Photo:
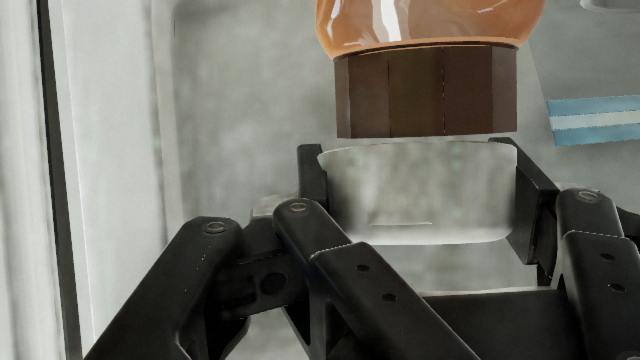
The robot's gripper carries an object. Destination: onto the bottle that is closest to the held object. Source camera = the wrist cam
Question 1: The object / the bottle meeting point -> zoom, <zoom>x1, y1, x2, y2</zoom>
<zoom>310, 10, 640, 340</zoom>
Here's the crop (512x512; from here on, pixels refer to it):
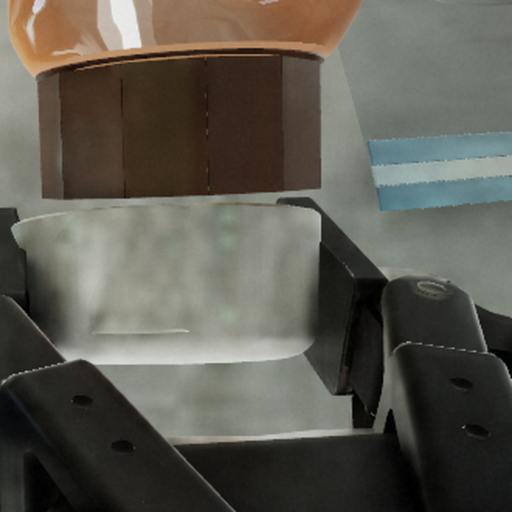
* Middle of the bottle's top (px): x=177, y=194
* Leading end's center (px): x=161, y=222
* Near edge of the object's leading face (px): x=158, y=203
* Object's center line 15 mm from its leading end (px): x=164, y=305
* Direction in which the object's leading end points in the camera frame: [-0.02, -1.00, 0.06]
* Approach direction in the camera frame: [-0.04, -0.99, -0.11]
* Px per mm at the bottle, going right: 5.8
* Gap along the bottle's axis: 5.1 mm
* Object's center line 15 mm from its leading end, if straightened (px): x=163, y=304
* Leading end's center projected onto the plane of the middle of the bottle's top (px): x=160, y=194

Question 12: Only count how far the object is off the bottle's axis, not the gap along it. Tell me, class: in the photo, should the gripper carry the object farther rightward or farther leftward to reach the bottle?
It should carry it farther rightward.

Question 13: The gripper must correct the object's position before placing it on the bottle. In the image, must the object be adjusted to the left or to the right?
To the right

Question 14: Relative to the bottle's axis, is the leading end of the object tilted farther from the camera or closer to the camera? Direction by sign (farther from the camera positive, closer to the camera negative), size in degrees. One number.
10
